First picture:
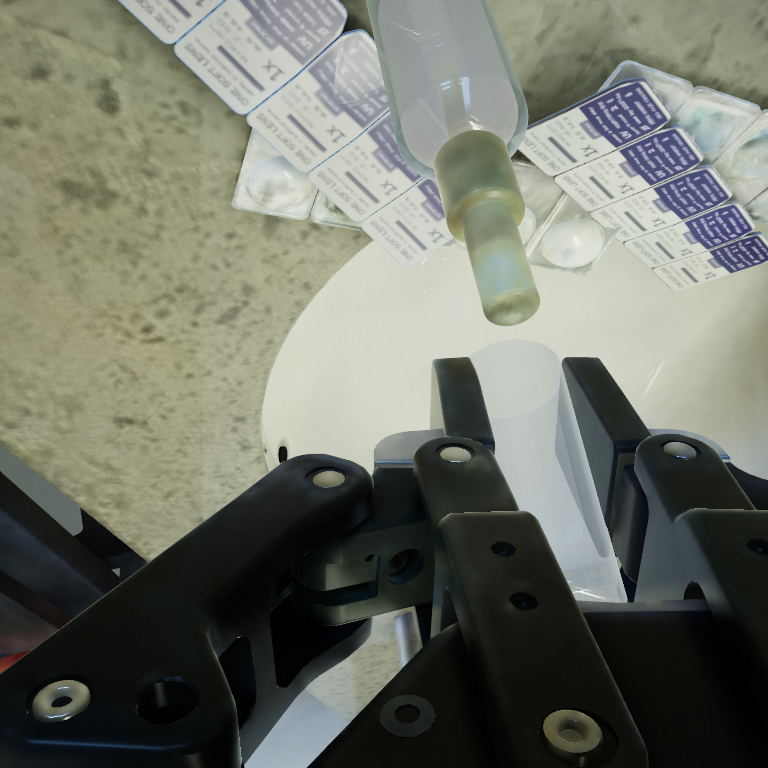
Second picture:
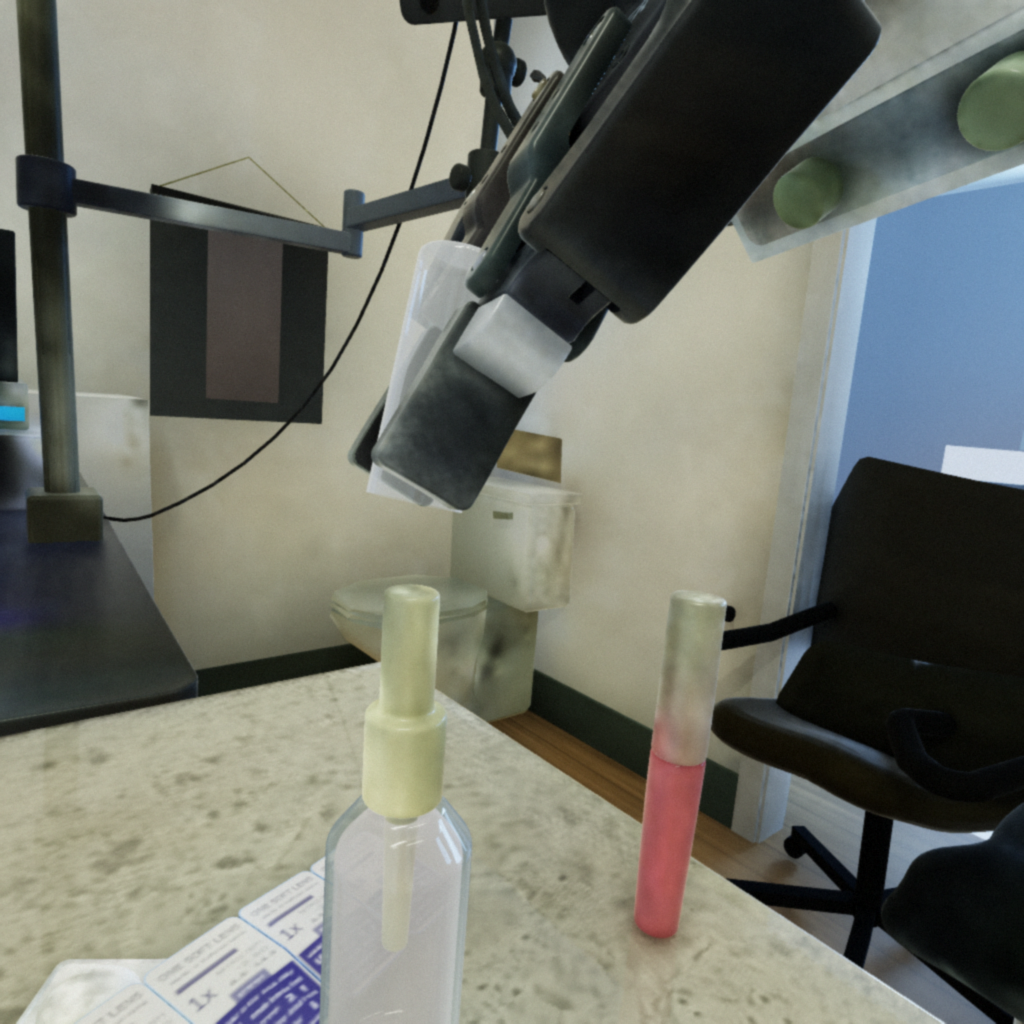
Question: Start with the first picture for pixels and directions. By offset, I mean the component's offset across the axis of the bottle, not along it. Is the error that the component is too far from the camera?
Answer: No

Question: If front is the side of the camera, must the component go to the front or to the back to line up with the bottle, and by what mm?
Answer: To the back, 2.1 mm.

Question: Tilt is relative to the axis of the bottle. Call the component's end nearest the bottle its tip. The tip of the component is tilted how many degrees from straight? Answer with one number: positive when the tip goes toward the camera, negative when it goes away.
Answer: -11°

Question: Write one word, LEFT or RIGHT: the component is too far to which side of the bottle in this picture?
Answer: LEFT
